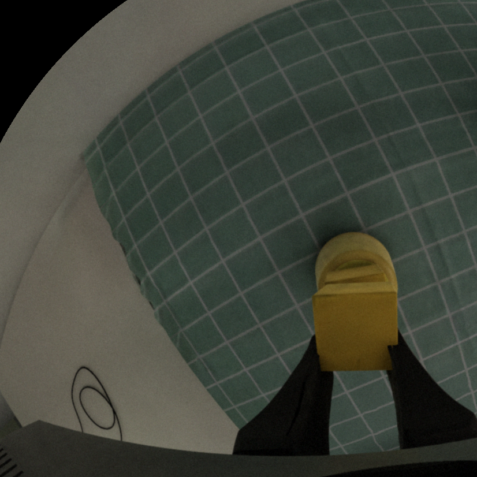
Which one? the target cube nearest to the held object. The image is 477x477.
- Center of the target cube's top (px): (359, 306)
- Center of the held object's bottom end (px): (360, 314)
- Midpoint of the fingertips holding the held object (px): (359, 341)
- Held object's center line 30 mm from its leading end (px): (356, 330)
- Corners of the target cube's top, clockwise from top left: (323, 282), (385, 272), (392, 328), (334, 337)
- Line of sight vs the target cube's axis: 17 deg
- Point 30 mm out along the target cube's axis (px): (362, 324)
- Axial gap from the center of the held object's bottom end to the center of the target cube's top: 13.2 mm
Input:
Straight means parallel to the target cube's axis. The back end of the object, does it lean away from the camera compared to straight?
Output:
No
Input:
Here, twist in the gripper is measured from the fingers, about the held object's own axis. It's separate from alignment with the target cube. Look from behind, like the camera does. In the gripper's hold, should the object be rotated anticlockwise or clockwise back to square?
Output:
It should be rotated anticlockwise by 5 degrees.
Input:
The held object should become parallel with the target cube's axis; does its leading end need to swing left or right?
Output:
Left
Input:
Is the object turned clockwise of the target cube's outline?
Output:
Yes.
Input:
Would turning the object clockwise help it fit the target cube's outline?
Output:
No.
